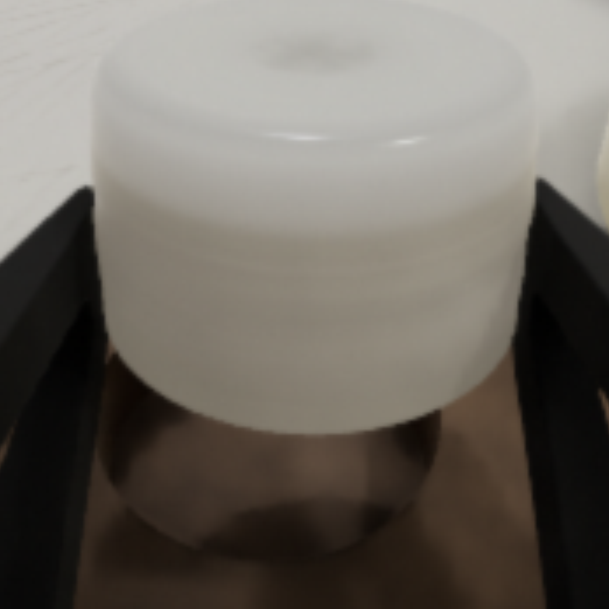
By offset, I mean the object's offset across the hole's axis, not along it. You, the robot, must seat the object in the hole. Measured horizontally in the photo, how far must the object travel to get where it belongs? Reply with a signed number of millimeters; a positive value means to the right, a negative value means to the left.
-6.2 mm
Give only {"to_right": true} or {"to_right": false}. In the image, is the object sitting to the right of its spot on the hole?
{"to_right": true}
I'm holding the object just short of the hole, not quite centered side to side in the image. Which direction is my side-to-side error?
Rightward.
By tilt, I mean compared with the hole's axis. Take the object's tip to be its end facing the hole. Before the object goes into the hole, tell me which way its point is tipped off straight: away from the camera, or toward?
Toward
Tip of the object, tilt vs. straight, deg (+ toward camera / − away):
14°
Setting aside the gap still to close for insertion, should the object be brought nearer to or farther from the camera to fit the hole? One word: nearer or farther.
farther
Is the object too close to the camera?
Yes.
